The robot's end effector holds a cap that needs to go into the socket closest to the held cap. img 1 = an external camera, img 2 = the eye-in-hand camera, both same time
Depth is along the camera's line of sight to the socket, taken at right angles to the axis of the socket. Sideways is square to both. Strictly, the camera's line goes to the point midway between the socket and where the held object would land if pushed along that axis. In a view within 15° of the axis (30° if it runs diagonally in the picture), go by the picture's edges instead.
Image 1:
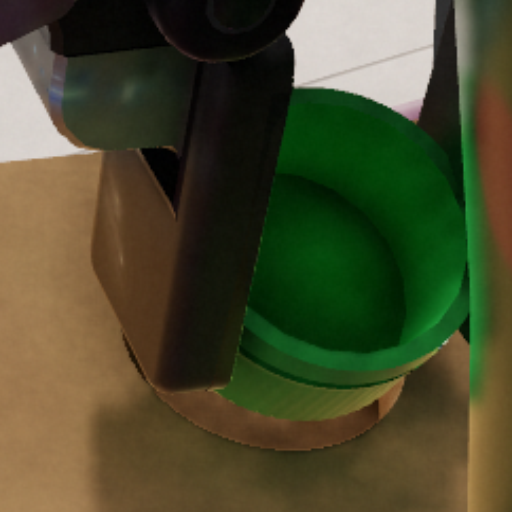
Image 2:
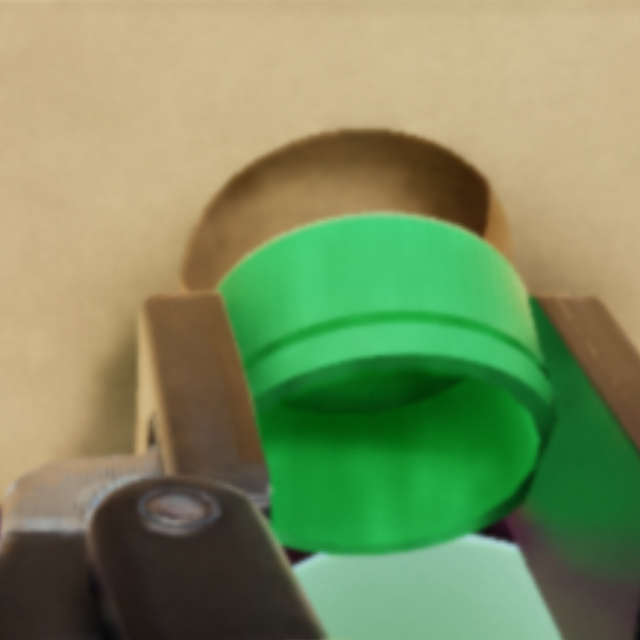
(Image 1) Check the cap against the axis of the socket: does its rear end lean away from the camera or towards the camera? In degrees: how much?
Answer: 14.2° towards
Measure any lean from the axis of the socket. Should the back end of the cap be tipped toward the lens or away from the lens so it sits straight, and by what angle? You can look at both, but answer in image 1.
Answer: Away from the lens, 14.2°
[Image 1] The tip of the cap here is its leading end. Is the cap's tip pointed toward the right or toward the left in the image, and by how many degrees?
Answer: Toward the left, 9.5°
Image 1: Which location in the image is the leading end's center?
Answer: [279, 293]
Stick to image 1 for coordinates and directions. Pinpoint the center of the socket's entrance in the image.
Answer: [263, 329]
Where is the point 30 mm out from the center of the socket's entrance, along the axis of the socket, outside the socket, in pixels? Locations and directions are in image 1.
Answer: [343, 124]
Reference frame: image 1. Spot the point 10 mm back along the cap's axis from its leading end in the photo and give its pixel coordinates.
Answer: [313, 252]
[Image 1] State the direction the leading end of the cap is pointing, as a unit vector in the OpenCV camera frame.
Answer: [-0.19, 0.39, 0.90]
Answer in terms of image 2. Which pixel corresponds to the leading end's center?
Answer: [359, 311]
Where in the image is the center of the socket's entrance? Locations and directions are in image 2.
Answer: [346, 276]
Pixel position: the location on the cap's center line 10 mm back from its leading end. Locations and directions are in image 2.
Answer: [372, 400]
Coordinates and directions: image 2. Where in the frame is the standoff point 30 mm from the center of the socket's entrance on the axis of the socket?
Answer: [407, 479]
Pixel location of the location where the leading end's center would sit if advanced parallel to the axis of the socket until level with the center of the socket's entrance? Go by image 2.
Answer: [348, 276]
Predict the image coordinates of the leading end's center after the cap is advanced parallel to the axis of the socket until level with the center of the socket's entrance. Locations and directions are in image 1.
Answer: [265, 329]
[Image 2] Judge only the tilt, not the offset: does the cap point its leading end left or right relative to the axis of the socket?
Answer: Right
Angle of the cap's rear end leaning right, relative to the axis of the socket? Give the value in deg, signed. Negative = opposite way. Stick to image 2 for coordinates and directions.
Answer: -6.3
